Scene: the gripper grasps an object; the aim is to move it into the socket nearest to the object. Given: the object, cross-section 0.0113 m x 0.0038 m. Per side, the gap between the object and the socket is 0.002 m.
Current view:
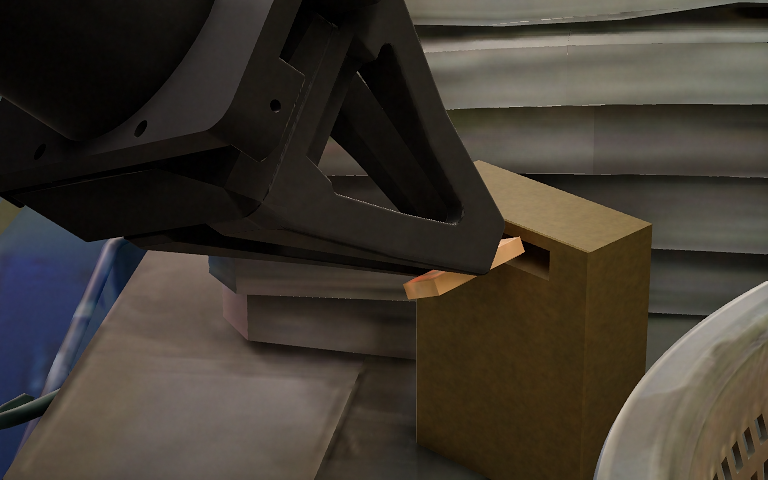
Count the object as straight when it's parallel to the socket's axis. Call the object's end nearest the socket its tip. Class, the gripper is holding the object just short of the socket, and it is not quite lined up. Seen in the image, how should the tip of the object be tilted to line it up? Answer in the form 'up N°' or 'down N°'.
down 2°

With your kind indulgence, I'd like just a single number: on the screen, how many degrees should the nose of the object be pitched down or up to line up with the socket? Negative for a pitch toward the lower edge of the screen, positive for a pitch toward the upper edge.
-2°

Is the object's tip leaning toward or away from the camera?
It's leaning toward the camera.

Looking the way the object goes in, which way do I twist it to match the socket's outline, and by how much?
Clockwise, 24°

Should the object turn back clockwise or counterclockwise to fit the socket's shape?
clockwise

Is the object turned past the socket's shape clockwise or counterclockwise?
counterclockwise

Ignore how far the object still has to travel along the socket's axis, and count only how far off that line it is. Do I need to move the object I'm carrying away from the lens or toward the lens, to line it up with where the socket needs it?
I need to move it toward the lens.

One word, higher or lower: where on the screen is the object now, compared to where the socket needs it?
higher
